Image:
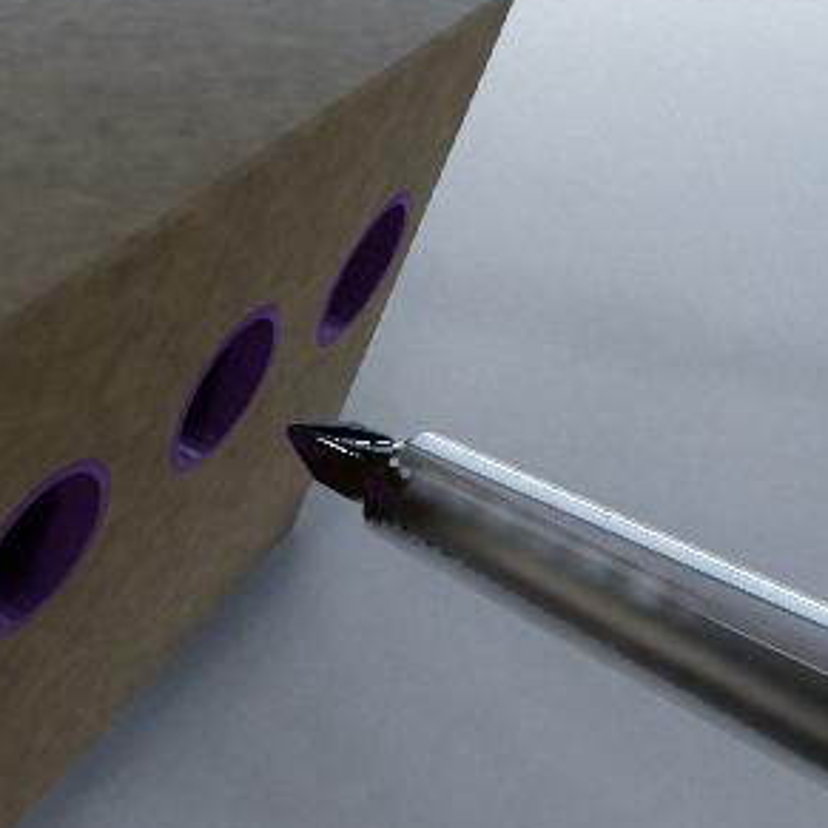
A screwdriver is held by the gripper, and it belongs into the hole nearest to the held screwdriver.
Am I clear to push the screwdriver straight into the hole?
Not yet. Tilt the screwdriver's back end 17 degrees away from the camera, pivoting on its leading end. Then push it straight in.
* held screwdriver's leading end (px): (289,428)
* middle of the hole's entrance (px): (227,391)
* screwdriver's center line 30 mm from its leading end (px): (659,611)
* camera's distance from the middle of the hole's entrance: 8.1 cm
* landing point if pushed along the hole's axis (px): (228,395)
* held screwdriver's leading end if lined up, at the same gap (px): (289,424)
